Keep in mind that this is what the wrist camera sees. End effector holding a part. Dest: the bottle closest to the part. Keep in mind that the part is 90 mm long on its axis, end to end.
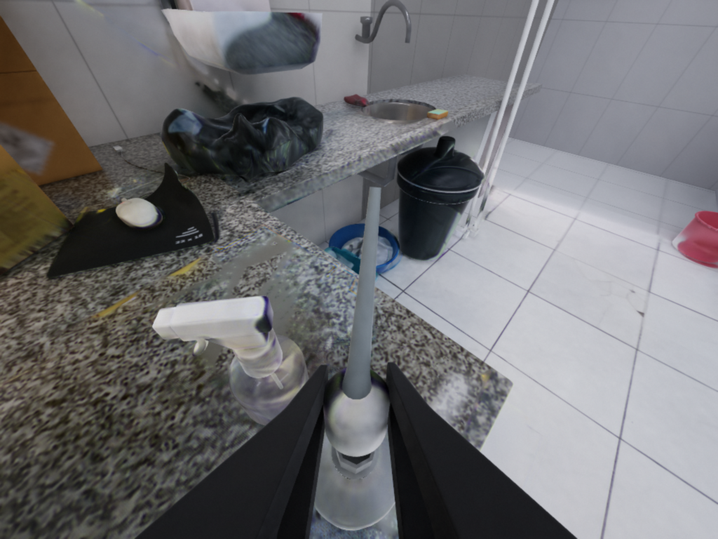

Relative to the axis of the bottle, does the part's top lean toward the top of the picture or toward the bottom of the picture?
Up
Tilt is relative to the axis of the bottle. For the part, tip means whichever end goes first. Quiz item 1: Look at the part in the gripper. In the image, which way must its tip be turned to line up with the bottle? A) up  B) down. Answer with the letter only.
A
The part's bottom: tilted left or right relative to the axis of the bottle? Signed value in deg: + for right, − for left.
1
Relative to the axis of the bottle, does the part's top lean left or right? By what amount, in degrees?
1° left
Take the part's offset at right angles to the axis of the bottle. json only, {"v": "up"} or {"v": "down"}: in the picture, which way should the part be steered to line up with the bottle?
{"v": "down"}
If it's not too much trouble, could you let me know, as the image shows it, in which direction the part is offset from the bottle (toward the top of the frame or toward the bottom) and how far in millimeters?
Toward the top of the frame, 2 mm
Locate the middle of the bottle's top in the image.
(355, 441)
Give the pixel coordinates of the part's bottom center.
(355, 422)
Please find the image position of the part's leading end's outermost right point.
(386, 422)
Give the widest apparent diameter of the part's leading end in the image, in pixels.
63
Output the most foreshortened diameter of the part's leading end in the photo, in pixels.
62
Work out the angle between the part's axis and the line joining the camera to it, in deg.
29
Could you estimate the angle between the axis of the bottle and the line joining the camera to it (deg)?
12
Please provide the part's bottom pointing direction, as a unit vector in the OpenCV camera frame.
[-0.02, 0.86, 0.51]
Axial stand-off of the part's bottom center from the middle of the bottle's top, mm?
Can't tell exactly when looking along the axis: probably 15 to 30 mm. A look from the side would settle it.
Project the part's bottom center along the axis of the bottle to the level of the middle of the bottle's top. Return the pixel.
(354, 437)
